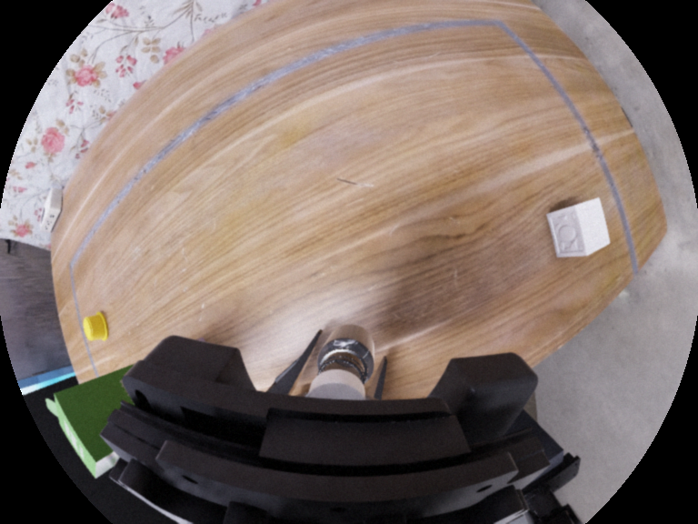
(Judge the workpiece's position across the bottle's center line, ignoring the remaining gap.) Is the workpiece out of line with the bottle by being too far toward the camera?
No
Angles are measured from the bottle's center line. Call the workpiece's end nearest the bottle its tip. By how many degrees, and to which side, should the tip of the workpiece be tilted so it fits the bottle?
5.4° to the right
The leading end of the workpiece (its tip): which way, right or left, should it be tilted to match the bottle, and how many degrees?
Right, 5.4°
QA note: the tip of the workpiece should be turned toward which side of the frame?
Right
